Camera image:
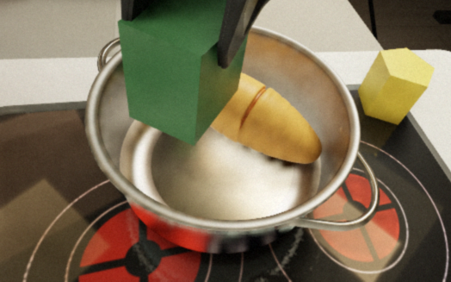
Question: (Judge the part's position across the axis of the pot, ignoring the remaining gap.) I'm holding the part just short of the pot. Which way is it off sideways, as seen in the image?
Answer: Left.
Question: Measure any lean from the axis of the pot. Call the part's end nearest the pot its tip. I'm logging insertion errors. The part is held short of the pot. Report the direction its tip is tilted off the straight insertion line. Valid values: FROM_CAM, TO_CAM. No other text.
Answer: TO_CAM
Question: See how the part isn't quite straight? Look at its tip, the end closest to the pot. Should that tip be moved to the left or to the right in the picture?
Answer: Right
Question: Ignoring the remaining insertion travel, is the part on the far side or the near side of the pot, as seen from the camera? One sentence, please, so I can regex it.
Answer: It is on the near side.
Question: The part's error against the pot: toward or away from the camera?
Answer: Toward
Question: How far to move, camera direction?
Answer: 13.1 mm away from the camera.
